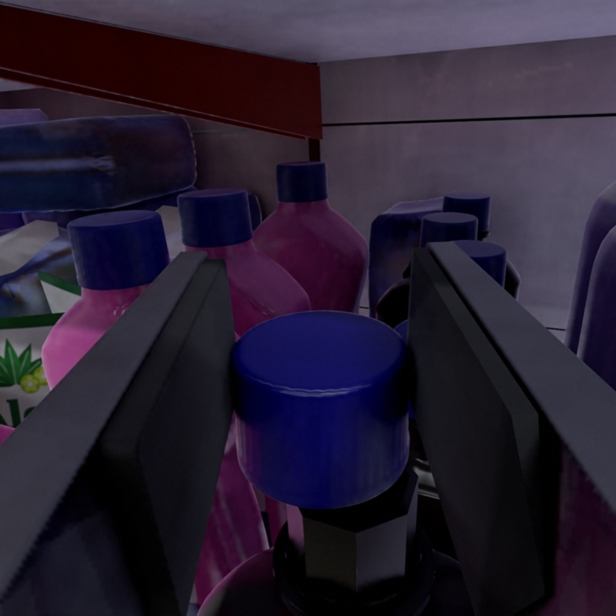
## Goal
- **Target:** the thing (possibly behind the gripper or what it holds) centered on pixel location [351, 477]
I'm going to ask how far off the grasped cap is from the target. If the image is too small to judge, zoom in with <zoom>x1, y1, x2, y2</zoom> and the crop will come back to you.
<zoom>150, 240, 520, 610</zoom>
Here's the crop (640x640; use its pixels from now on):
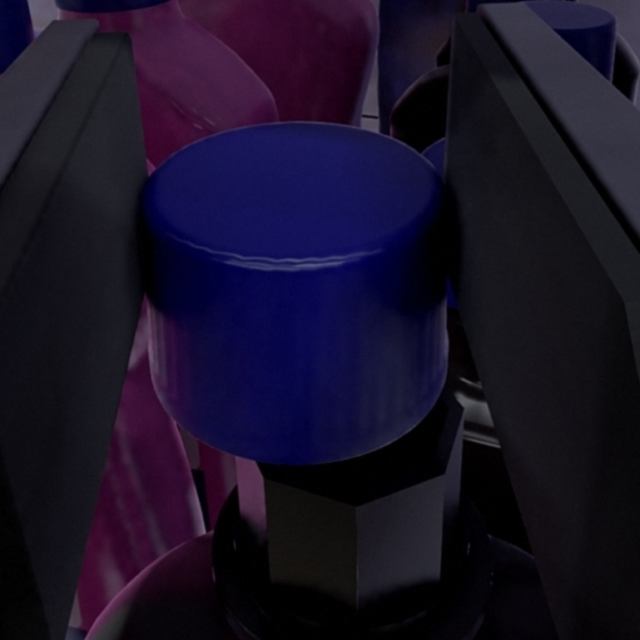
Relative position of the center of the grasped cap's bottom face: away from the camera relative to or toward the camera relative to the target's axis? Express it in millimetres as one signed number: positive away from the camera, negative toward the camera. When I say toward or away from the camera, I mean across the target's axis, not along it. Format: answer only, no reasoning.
0.1
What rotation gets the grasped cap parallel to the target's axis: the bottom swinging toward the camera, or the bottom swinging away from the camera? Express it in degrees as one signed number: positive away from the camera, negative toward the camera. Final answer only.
-1
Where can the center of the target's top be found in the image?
(348, 409)
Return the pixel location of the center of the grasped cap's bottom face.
(298, 351)
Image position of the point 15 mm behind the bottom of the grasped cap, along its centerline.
(293, 217)
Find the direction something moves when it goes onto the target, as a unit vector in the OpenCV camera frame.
[0.05, 0.92, 0.38]
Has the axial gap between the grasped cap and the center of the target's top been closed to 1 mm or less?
no
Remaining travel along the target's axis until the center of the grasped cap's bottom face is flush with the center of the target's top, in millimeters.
7.2 mm
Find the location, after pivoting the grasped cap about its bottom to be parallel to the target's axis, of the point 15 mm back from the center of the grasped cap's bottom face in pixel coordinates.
(292, 216)
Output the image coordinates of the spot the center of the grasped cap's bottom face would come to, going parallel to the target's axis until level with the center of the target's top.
(300, 409)
